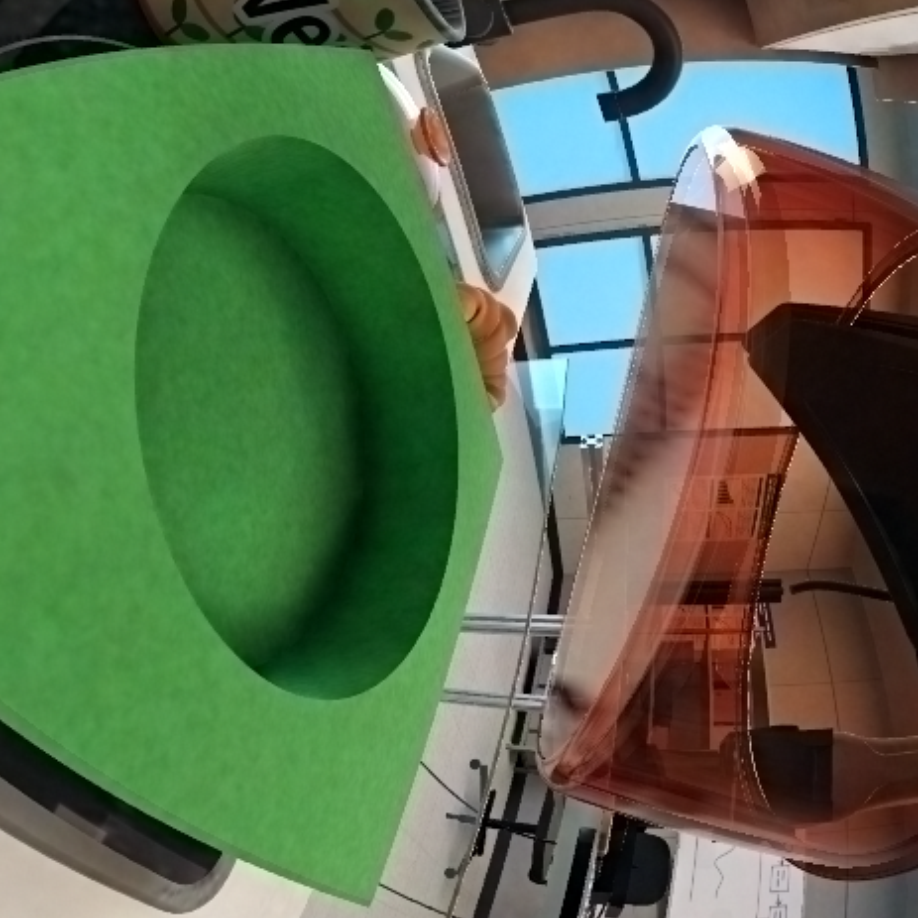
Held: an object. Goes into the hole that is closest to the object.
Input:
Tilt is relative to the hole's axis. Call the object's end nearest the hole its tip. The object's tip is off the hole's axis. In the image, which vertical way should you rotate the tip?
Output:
Down
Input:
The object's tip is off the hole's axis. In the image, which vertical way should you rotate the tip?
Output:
Down
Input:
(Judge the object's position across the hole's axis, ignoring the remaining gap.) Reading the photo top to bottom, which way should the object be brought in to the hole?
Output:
Toward the top
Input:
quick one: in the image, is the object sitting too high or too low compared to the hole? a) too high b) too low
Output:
b
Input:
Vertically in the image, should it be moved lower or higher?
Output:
Higher
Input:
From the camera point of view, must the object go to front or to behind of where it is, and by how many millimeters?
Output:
To behind, 2 mm
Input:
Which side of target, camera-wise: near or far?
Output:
Near.
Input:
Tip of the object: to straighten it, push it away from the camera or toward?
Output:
Away
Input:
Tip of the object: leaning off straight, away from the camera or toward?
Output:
Toward
